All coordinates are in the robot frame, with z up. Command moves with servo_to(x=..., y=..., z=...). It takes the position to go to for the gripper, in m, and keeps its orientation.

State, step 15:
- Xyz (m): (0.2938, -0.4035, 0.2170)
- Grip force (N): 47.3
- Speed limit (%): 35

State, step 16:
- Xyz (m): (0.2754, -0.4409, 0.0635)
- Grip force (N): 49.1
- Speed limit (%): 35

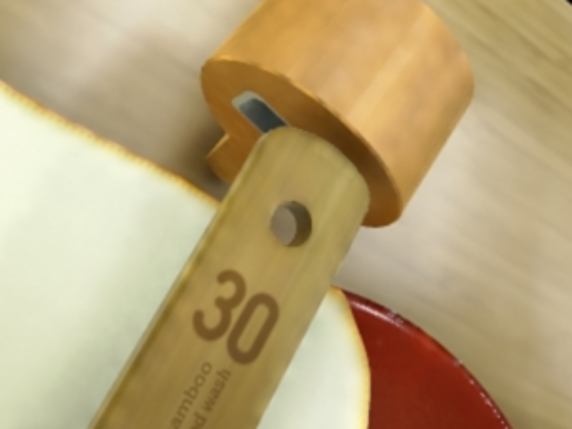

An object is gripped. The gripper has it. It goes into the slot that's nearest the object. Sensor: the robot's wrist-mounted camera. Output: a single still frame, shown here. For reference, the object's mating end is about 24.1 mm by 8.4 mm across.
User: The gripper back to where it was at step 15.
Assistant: servo_to(x=0.2938, y=-0.4035, z=0.2170)

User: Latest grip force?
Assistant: 49.1 N
